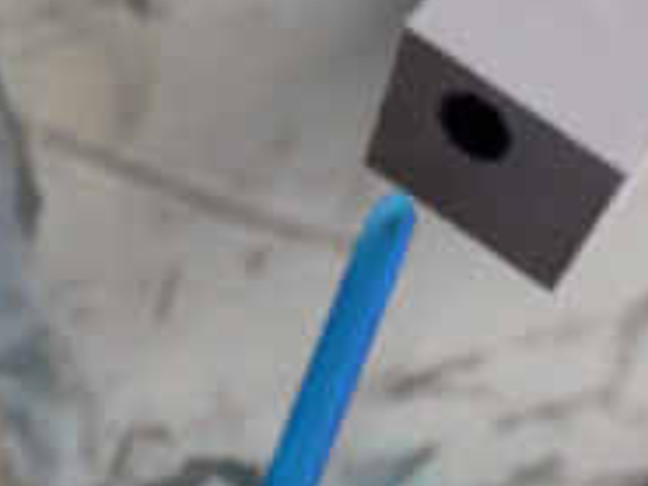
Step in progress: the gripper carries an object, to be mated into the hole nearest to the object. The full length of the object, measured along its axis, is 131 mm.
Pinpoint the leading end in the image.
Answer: (400, 198)
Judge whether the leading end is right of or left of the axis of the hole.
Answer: left
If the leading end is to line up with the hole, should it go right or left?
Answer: right
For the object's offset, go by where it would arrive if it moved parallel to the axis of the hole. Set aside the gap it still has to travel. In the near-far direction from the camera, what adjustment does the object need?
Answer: Move it nearer the camera.
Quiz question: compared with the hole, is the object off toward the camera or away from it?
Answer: Away from it
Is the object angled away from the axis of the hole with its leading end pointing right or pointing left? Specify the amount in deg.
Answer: left, 16°
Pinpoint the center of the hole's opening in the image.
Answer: (474, 127)
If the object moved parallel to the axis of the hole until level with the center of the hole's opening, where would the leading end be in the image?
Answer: (456, 128)
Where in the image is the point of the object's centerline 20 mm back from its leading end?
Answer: (343, 345)
